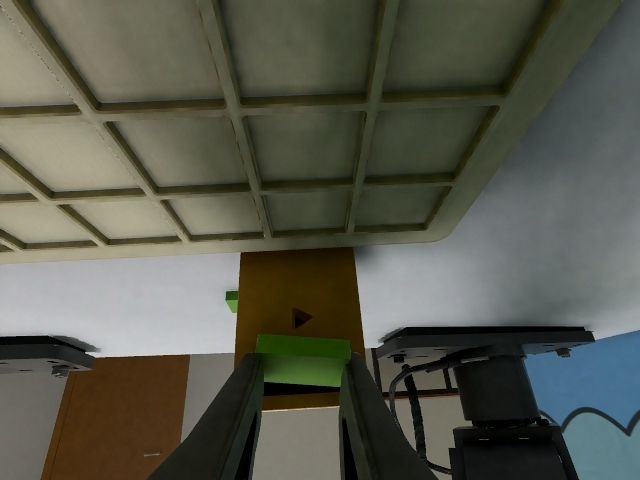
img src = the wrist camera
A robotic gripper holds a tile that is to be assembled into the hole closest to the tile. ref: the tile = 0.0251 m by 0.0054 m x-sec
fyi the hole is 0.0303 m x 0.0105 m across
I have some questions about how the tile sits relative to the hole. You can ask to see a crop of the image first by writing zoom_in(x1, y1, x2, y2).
zoom_in(240, 270, 400, 430)
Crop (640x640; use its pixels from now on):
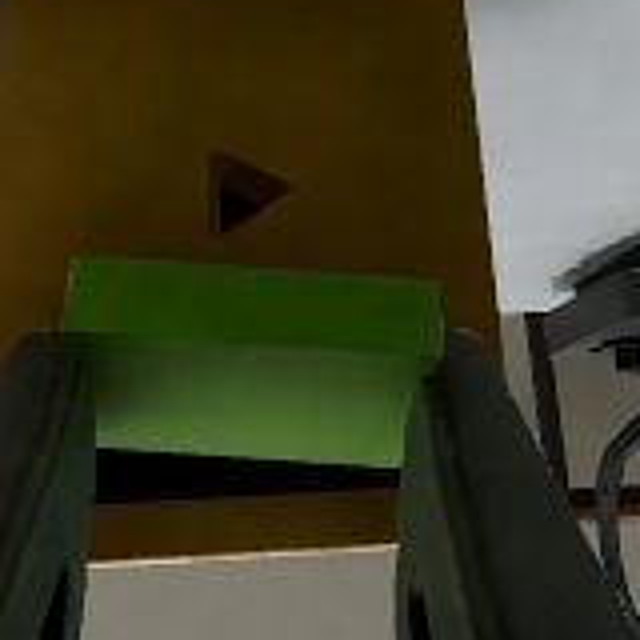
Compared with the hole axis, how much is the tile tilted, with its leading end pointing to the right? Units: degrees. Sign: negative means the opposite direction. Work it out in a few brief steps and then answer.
Leading end at (248, 424)
20 mm back along its center line: (252, 332)
If it were straight, that would be at (232, 395)
The difference has a component of 18.2 px to the right
At about 14.57 px/mm, that's 18.2 / 14.57 = 1.2 mm
Its rear end leans asin(1.2 / 20) = 3° that way, so its leading end points to the left
=> -3
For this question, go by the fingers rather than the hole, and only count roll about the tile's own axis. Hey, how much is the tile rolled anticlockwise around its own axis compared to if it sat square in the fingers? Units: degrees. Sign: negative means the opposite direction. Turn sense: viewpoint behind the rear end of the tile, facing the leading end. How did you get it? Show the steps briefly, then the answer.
Across its leading end, its midline runs from (93, 413) to (402, 434)
Square in the fingers, that would run from (93, 419) to (402, 428)
So it's rolled about 2° clockwise
=> -2
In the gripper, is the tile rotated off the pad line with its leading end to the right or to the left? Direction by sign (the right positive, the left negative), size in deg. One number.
0
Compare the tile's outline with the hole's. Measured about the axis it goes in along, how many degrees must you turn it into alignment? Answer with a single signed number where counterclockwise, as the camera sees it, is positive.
+6 degrees
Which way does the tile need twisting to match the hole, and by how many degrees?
Counterclockwise, 6°
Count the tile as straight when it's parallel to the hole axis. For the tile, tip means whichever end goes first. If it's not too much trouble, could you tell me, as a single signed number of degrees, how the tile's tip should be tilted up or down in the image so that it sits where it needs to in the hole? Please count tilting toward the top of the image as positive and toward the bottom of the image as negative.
+12°
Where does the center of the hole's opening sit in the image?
(244, 427)
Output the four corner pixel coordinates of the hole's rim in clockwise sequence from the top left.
(65, 372), (418, 351), (429, 485), (61, 507)
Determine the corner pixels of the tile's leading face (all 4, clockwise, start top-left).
(98, 380), (403, 401), (402, 469), (88, 447)
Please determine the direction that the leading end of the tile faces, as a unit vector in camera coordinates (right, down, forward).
[-0.06, 0.63, 0.77]
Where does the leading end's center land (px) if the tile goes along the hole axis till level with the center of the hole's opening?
(251, 429)
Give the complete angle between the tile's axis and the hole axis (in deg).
13
